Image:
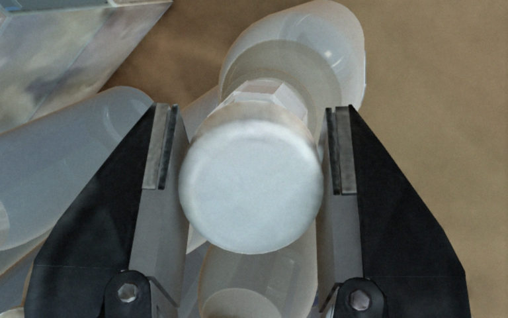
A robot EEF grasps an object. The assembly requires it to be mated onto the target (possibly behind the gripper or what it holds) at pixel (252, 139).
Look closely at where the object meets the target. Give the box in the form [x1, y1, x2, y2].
[130, 30, 360, 260]
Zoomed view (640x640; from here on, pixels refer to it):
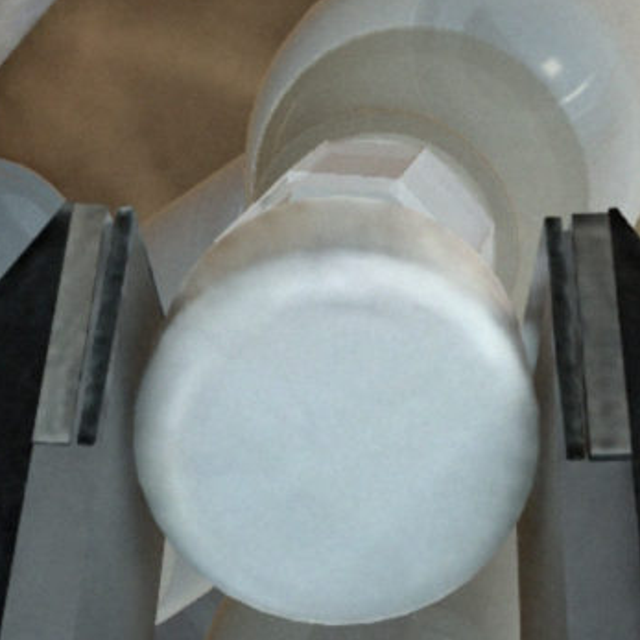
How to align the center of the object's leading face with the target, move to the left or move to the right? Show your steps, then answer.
Leading end at [342, 371], target at [341, 304]
Gap along the axis ≈ 8.9 mm
Pushed straight on, it lands at [363, 337]
Its miss has a component of 22.0 px to the right
Scale that way ≈ 10.25 px/mm
Offset = 22.0 / 10.25 = 2.1 mm
So: left
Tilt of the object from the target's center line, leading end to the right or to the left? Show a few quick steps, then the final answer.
Leading end at [342, 371]
10 mm back along its center line: [337, 415]
If it were straight, that would be at [313, 416]
The difference has a component of 23.2 px to the right
At about 11.95 px/mm, that's 23.2 / 11.95 = 1.9 mm
Its rear end leans asin(1.9 / 10) = 11° that way, so its leading end points to the left
So: left
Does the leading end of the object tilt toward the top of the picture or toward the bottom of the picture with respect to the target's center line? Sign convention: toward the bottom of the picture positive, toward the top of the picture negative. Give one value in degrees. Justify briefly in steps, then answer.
Leading end at [342, 371]
10 mm back along its center line: [337, 415]
If it were straight, that would be at [313, 416]
The difference has a component of 2.3 px toward the top of the picture
At about 11.17 px/mm, that's 2.3 / 11.17 = 0.2 mm
Its rear end leans asin(0.2 / 10) = 1° that way, so its leading end points toward the bottom of the picture
So: 1
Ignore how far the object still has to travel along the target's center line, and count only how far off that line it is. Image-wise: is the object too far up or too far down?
Too far down
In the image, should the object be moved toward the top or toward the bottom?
Top
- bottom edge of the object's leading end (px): [342, 532]
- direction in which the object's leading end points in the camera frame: [0.03, -0.35, 0.94]
